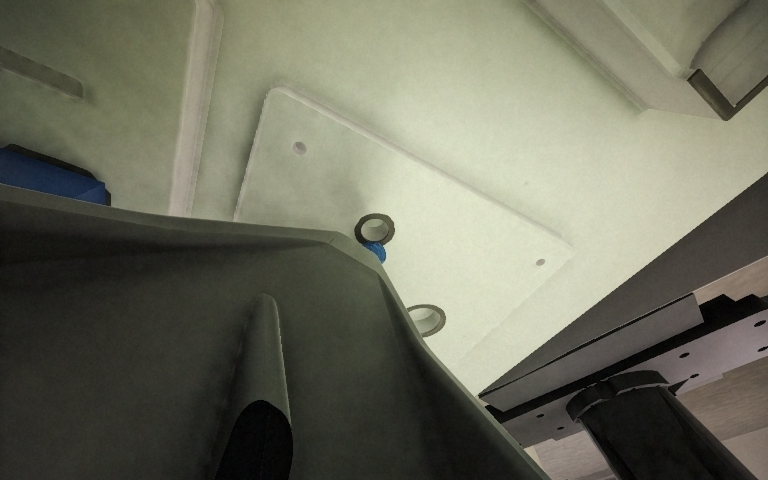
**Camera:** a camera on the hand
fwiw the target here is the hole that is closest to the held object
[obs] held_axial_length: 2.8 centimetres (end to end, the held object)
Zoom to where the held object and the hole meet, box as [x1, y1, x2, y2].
[330, 190, 430, 290]
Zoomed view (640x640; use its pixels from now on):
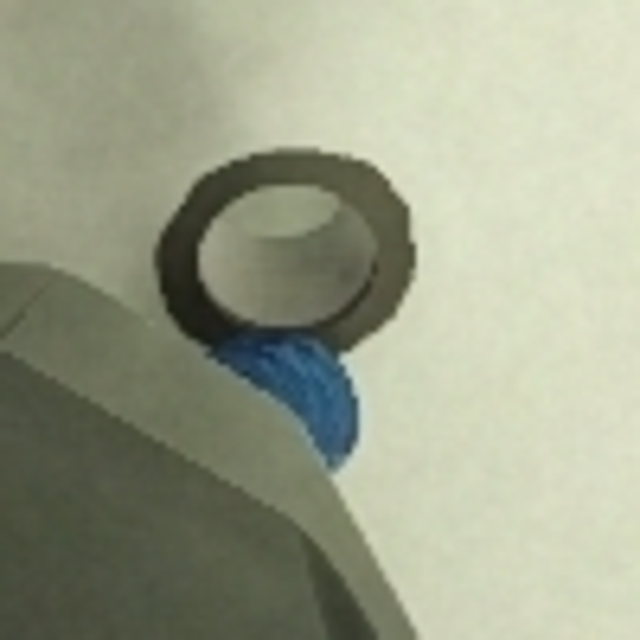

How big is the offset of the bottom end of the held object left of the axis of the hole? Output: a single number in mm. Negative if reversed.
1.2

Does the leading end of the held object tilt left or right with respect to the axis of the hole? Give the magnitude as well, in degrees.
Right, 20 degrees

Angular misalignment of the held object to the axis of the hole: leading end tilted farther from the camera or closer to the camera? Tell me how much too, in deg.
Farther, 26 degrees

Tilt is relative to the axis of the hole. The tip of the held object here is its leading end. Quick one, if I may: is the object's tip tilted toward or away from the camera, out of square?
Away

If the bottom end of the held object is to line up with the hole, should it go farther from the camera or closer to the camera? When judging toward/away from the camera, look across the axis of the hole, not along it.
Closer

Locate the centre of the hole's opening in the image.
[288, 263]

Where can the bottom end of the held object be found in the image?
[278, 411]

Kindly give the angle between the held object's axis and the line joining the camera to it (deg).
23 degrees

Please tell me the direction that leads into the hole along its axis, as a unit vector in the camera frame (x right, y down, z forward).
[-0.09, -0.56, 0.83]

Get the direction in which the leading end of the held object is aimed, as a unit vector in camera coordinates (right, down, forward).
[0.29, -0.16, 0.94]

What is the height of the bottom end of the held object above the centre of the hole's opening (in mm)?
4.5 mm
